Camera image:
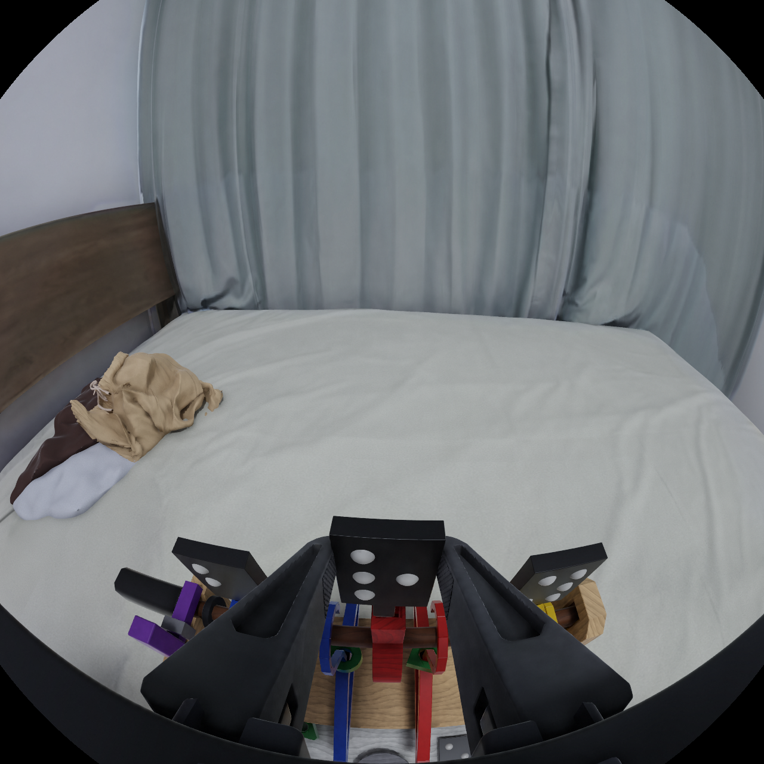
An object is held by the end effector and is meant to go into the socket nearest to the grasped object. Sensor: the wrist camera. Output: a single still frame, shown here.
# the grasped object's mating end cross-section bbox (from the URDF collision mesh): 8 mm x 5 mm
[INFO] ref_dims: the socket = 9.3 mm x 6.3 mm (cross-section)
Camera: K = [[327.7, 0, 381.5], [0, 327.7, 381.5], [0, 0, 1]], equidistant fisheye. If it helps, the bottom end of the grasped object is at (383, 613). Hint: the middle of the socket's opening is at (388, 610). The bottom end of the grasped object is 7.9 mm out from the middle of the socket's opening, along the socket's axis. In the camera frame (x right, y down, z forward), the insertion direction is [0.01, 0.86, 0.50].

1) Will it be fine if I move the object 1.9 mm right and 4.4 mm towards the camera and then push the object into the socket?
No. That move goes the wrong way. Swing the object's tail end 4° towards the camera, pivoting on its lower end. Shift the object 1.9 mm right and 4.4 mm away from the camera. Then push it straight in.
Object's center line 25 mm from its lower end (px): (385, 585)
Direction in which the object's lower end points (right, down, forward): [-0.01, 0.90, 0.44]
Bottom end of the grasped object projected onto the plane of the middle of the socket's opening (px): (383, 619)
